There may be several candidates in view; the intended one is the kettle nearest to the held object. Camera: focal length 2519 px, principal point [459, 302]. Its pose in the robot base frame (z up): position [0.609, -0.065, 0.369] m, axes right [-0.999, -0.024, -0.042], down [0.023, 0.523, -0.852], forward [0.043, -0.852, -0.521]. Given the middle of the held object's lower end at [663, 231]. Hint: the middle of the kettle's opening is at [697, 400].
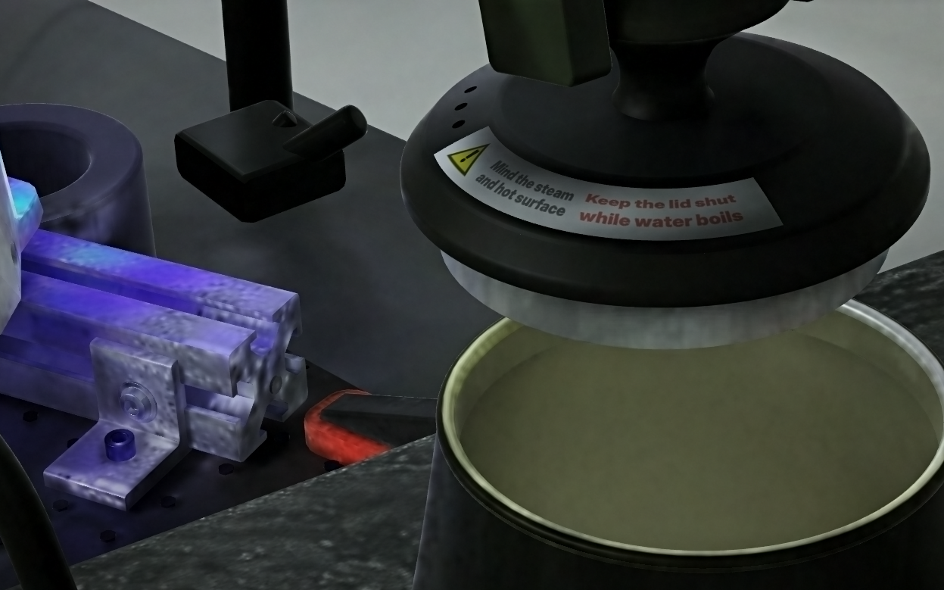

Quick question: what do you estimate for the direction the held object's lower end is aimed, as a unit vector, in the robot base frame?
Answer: [0.00, 0.01, -1.00]
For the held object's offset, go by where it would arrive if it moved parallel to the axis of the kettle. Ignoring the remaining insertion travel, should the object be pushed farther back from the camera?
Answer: No.
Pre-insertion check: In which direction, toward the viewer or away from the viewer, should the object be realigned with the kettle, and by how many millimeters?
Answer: Toward the viewer, 10.4 mm
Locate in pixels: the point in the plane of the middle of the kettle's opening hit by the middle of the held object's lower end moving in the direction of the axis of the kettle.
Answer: [663, 363]
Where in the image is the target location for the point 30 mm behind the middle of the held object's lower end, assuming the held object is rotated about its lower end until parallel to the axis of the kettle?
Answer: [663, 55]
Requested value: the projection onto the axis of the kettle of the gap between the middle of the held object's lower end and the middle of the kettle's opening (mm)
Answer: 24.2 mm
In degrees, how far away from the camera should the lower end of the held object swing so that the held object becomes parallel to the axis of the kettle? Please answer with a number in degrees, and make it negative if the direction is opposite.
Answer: 0
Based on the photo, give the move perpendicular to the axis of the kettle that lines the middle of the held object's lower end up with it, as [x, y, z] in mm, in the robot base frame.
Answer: [-4.8, 10.7, 0.0]
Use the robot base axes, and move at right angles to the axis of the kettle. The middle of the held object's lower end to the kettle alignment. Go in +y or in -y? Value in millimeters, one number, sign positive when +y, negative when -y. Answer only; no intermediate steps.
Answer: 10.7
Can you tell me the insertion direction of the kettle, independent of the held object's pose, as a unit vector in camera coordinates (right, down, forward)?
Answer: [0.04, 0.85, 0.52]
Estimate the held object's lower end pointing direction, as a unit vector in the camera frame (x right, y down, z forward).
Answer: [0.04, 0.86, 0.52]
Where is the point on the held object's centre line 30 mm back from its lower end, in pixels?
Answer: [662, 54]
